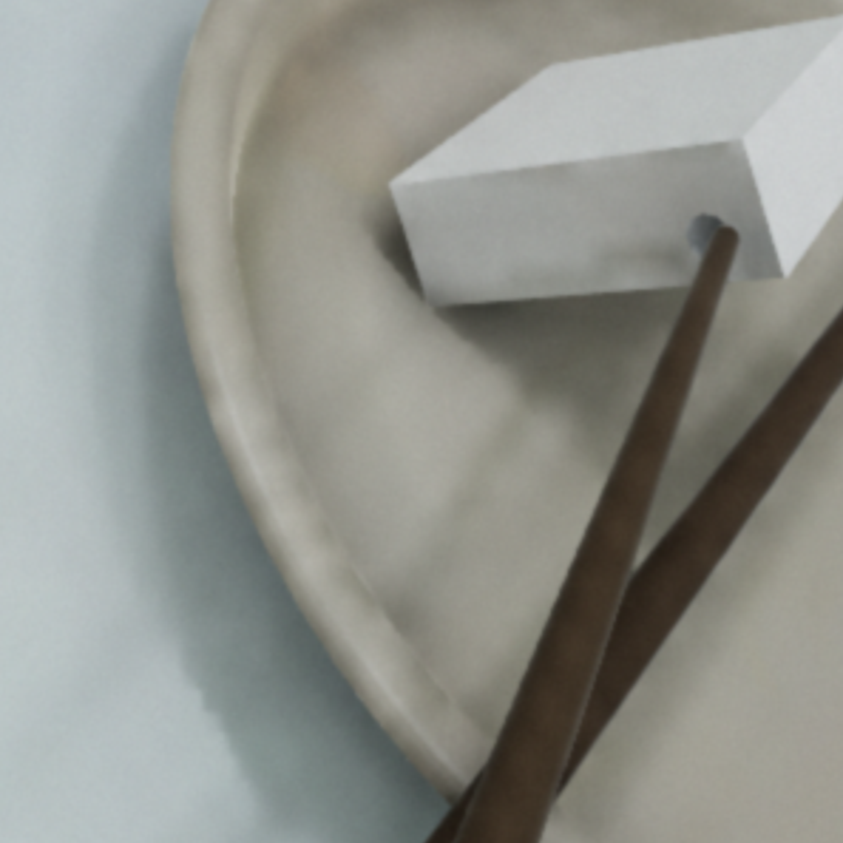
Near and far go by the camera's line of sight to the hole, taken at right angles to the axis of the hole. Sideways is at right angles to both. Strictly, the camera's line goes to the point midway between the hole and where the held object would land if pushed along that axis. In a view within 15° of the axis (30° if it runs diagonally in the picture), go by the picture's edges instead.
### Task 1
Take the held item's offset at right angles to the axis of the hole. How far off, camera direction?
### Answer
3.8 mm too close to the camera.
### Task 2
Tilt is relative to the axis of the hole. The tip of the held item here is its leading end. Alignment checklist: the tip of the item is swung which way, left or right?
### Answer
left
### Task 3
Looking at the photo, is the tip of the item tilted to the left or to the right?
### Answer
To the left.
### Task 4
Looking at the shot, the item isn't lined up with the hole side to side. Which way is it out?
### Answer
Right
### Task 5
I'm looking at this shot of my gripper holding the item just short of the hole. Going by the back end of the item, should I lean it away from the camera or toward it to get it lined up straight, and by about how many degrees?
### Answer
Away from the camera, 7.1°
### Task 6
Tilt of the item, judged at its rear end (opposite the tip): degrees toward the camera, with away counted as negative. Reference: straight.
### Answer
7.1°
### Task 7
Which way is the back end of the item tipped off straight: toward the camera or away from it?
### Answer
The back end is tipped toward the camera.
